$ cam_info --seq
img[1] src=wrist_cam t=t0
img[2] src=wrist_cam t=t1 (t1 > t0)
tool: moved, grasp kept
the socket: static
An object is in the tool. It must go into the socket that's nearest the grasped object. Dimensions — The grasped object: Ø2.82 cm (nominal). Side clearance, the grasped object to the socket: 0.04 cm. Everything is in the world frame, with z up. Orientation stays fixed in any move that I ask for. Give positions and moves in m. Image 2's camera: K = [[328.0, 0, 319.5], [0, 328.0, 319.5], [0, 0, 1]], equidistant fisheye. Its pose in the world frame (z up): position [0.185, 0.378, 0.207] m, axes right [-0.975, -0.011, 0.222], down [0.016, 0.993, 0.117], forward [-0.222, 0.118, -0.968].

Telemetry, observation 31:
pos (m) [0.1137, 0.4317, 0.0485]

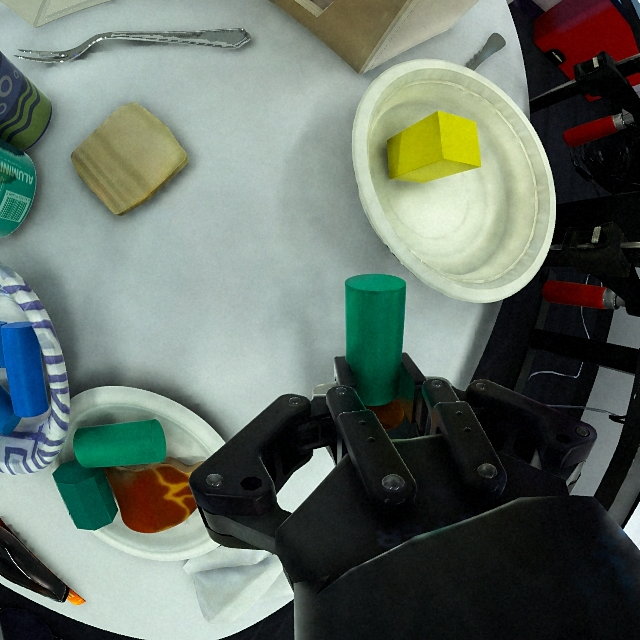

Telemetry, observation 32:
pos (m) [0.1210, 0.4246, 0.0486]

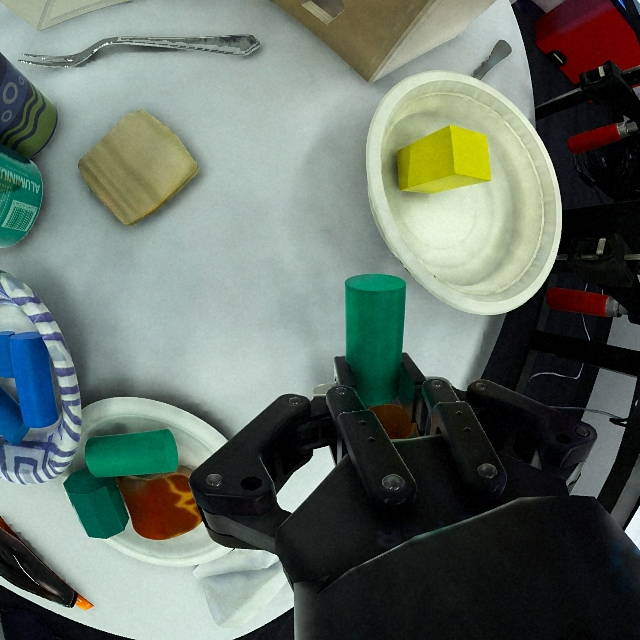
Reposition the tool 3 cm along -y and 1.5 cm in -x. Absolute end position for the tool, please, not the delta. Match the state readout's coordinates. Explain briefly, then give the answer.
Now at [0.1210, 0.4246, 0.0486]
Move by [-0.0150, -0.0300, 0.0000]
x: 0.1210 - 0.0150 = 0.1060
y: 0.4246 - 0.0300 = 0.3946
z: 0.0486 + 0.0000 = 0.0486
So: [0.1060, 0.3946, 0.0486]
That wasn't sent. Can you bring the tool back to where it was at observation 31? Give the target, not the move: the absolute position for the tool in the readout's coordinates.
[0.1137, 0.4317, 0.0485]
